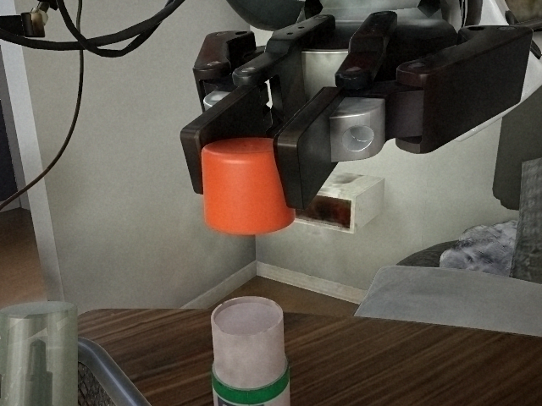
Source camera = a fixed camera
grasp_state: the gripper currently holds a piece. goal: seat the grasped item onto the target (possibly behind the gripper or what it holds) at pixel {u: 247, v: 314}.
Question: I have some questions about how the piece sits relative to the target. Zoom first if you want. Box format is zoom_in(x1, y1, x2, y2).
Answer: zoom_in(60, 70, 380, 390)
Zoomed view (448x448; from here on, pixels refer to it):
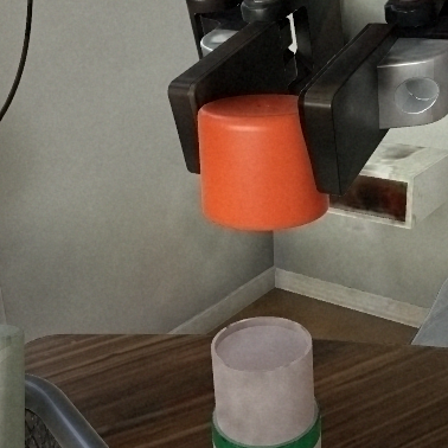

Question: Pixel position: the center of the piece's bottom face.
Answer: [266, 207]

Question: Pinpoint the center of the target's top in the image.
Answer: [261, 342]

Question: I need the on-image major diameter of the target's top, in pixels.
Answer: 101

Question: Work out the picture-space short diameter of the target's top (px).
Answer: 55

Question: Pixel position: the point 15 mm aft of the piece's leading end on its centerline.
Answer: [263, 137]

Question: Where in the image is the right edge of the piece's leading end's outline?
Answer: [328, 204]

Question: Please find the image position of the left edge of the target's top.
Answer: [210, 345]

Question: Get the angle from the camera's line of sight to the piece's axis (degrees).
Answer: 70

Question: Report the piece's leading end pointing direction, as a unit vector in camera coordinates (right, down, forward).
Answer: [0.02, 0.95, 0.31]

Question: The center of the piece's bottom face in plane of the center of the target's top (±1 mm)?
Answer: no

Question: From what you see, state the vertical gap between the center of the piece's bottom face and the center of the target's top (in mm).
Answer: 34

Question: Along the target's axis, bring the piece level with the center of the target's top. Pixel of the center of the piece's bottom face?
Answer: [273, 349]

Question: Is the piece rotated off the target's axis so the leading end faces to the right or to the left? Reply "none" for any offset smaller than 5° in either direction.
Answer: none

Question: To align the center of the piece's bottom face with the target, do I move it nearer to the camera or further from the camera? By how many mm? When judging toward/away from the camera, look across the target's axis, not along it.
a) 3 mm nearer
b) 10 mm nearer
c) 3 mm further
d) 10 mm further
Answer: c

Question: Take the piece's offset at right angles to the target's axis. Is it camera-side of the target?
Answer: Yes.
